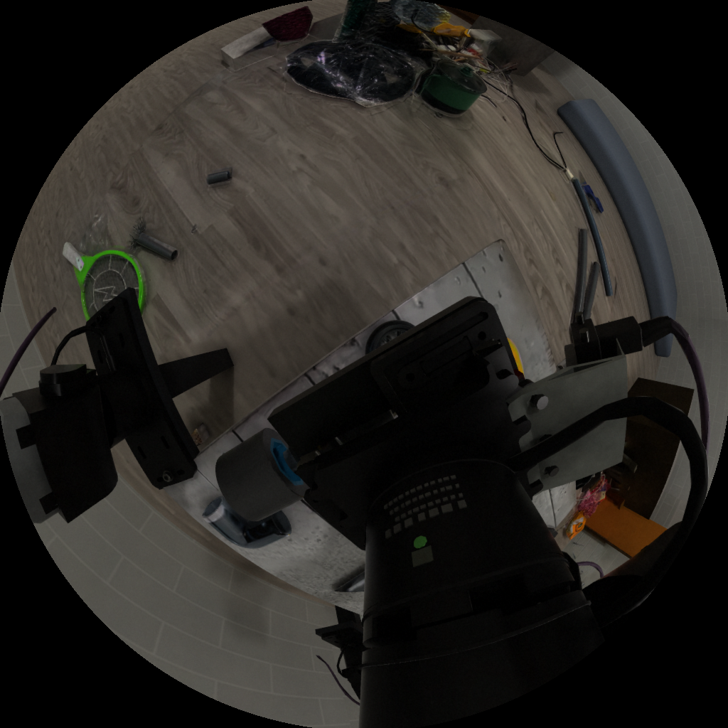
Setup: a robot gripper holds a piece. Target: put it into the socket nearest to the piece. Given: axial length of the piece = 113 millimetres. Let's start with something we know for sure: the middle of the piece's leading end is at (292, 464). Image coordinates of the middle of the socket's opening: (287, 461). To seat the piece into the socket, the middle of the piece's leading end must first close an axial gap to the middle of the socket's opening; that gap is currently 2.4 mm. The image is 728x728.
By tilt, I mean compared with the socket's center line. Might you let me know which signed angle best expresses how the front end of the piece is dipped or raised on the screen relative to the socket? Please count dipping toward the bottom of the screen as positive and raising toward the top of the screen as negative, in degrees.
+5°
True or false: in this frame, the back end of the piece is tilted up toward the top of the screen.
True
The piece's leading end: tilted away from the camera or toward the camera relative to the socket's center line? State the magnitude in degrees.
Toward, 2°
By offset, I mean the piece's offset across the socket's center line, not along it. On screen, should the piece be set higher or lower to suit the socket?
higher
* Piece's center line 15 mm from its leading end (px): (309, 452)
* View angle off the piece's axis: 73°
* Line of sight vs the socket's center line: 71°
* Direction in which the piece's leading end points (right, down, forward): [-0.79, 0.58, -0.17]
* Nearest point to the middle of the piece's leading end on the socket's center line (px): (290, 460)
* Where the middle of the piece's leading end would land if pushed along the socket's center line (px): (289, 465)
